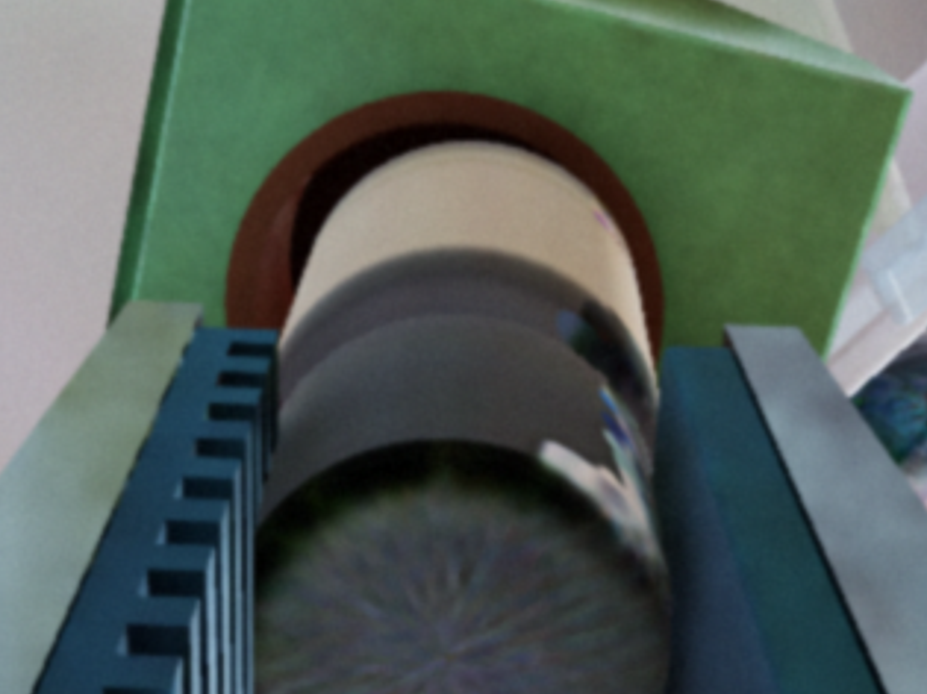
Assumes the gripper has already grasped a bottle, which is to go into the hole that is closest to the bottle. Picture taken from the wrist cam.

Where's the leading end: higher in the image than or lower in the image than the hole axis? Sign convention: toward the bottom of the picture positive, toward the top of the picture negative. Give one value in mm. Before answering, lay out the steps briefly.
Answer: Leading end at (470, 303), hole at (442, 315)
Gap along the axis ≈ 2.8 mm
Pushed straight in, it lands at (472, 295)
Its miss has a component of 20.5 px toward the top of the picture
Scale that way ≈ 13.07 px/mm
Offset = 20.5 / 13.07 = 1.6 mm
=> -1.6
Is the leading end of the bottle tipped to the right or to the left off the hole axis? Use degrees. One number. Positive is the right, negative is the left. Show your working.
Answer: Leading end at (470, 303)
50 mm back along its center line: (449, 583)
If it were straight, that would be at (414, 545)
The difference has a component of 34.7 px to the right
At about 21.13 px/mm, that's 34.7 / 21.13 = 1.6 mm
Its back end leans asin(1.6 / 50) = 2° that way, so its leading end points to the left
=> -2
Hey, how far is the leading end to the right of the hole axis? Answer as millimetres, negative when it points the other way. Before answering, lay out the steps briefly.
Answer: Leading end at (470, 303), hole at (442, 315)
Gap along the axis ≈ 2.8 mm
Pushed straight in, it lands at (472, 295)
Its miss has a component of 29.3 px to the right
Scale that way ≈ 13.32 px/mm
Offset = 29.3 / 13.32 = 2.2 mm
=> 2.2
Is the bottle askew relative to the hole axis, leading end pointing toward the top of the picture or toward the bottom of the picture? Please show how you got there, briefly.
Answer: Leading end at (470, 303)
50 mm back along its center line: (449, 583)
If it were straight, that would be at (414, 545)
The difference has a component of 37.8 px toward the bottom of the picture
At about 19.71 px/mm, that's 37.8 / 19.71 = 1.9 mm
Its back end leans asin(1.9 / 50) = 2° that way, so its leading end points toward the top of the picture
=> Up
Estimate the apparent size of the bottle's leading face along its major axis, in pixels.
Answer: 330
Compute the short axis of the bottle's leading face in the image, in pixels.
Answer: 319
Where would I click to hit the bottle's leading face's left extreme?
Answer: (305, 302)
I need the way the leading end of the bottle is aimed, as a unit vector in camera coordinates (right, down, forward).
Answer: [0.03, -0.38, 0.93]
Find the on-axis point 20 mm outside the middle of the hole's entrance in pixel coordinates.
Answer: (422, 387)
